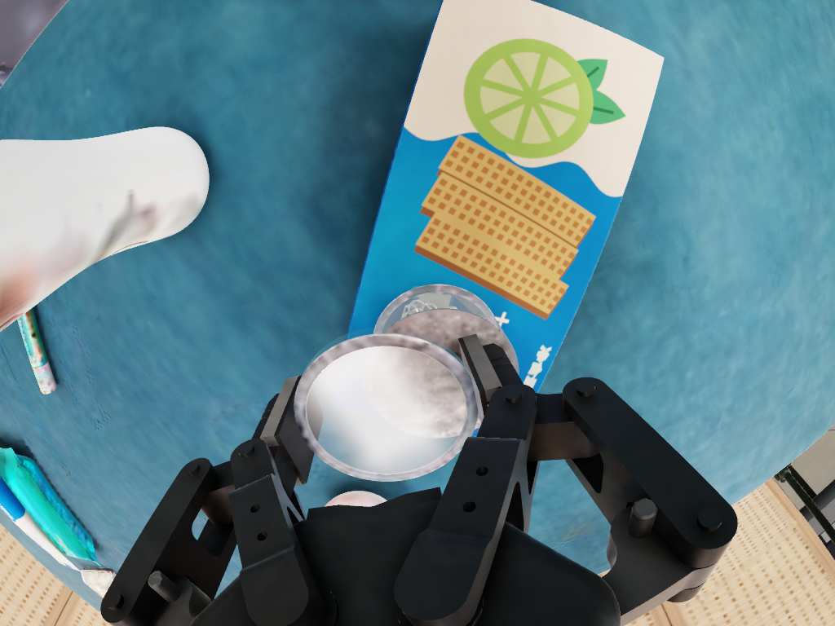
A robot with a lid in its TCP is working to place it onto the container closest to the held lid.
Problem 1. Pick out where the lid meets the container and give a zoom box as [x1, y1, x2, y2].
[120, 136, 610, 626]
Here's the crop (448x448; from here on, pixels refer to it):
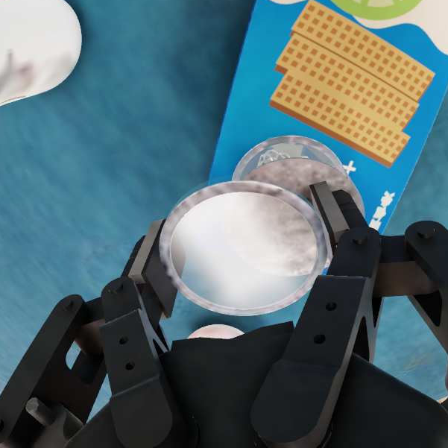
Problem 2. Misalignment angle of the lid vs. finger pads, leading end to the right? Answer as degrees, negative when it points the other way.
-1
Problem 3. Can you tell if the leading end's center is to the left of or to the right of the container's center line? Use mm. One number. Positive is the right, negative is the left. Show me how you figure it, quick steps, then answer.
Leading end at (243, 248), container at (293, 223)
Gap along the axis ≈ 15.4 mm
Pushed straight on, it lands at (245, 225)
Its miss has a component of 48.6 px to the left
Scale that way ≈ 2.47 px/mm
Offset = 48.6 / 2.47 = 19.7 mm
Answer: -19.7
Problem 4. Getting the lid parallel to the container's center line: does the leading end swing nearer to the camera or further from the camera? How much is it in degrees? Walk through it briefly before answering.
If it were straight, the lid would be seen about 37° from end-on
It's seen about 36° from end-on
Its tail end leans 37 - 36 = 1° nearer to the camera, so its leading end points further from the camera
Answer: Nearer, 1°
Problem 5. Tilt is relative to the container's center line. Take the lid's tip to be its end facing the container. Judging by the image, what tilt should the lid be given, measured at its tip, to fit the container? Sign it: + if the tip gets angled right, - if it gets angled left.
3°
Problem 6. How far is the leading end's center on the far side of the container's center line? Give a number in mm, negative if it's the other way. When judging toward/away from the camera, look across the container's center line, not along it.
0.5
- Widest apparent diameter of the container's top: 143 px
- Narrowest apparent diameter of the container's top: 120 px
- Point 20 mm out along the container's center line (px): (297, 253)
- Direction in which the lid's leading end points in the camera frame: [-0.07, -0.38, 0.92]
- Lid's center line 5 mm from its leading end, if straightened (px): (242, 256)
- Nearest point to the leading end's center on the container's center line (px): (296, 245)
